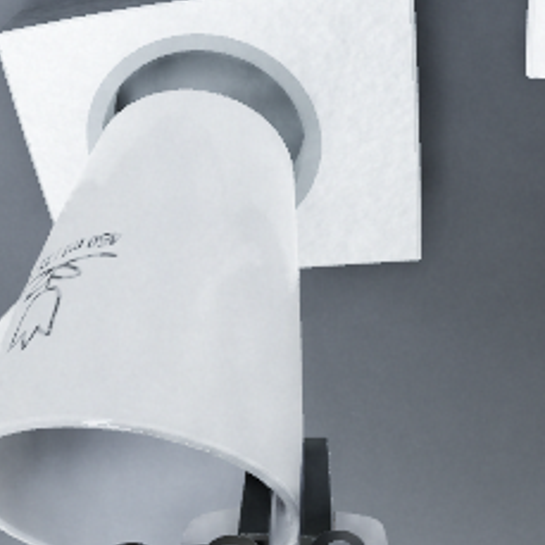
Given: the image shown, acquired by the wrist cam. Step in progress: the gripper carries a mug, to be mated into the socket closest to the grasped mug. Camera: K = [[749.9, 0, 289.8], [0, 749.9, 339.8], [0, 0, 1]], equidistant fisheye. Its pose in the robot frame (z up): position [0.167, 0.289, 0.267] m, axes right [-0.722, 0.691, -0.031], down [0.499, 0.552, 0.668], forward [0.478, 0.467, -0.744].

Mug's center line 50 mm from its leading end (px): [171, 276]
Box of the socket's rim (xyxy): [102, 50, 304, 230]
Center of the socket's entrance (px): [202, 146]
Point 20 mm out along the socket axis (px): [194, 173]
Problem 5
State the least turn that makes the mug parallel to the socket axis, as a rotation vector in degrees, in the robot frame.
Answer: [6, -7, 0]
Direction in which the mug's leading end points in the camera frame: [0.04, -0.78, 0.62]
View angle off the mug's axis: 40 degrees
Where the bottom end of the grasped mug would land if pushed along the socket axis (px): [198, 155]
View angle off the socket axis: 28 degrees
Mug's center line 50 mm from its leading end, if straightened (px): [170, 255]
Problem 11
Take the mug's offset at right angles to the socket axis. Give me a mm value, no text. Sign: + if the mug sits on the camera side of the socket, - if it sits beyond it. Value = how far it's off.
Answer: -4.0
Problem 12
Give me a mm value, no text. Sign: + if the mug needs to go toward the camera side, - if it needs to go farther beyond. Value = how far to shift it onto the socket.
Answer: 4.0
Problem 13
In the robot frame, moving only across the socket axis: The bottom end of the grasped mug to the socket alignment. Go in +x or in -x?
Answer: -x
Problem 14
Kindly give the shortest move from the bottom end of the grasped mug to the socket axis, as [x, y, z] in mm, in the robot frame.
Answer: [-3.7, -1.6, 0.0]
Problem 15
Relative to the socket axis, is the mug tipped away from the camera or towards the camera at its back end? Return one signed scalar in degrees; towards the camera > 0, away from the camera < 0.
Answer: -9
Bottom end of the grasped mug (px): [193, 171]
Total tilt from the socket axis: 10 degrees
